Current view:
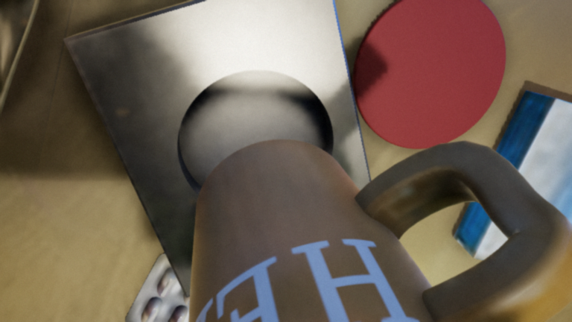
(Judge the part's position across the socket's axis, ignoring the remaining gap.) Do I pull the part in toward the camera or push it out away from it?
Pull it in toward the camera, 25.2 mm.
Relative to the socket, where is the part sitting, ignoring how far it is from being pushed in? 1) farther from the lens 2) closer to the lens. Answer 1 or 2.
1
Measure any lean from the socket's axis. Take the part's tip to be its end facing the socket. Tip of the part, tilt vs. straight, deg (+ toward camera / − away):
10°
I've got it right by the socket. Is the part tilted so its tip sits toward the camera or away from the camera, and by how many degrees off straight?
Tip toward the camera, 10°
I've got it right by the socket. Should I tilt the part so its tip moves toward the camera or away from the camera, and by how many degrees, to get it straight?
Tip away from the camera, 10°
